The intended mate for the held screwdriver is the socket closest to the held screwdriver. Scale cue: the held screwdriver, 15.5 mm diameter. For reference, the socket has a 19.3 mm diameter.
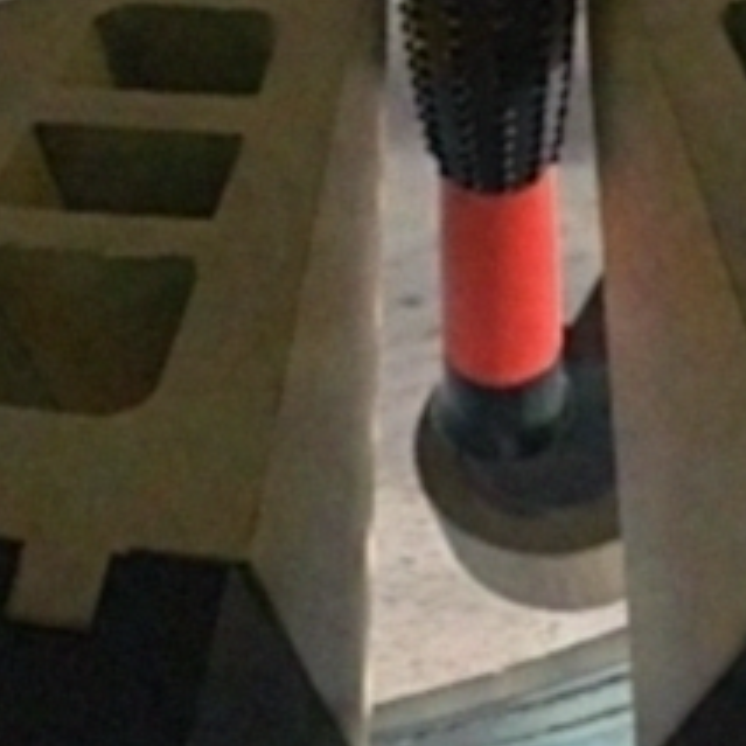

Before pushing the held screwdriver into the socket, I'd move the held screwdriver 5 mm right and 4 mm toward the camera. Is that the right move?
Not yet. Tilt the held screwdriver's back end 7 degrees left, pivoting on its leading end. Then make that move, and push it straight in.
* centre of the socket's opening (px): (555, 434)
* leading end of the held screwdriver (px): (503, 411)
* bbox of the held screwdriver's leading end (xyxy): [433, 357, 572, 469]
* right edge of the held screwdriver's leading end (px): (570, 397)
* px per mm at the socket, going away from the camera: 7.4
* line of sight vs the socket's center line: 28 degrees
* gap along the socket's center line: 1 mm
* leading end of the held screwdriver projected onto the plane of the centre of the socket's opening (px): (504, 415)
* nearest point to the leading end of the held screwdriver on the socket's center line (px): (554, 431)
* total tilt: 7 degrees
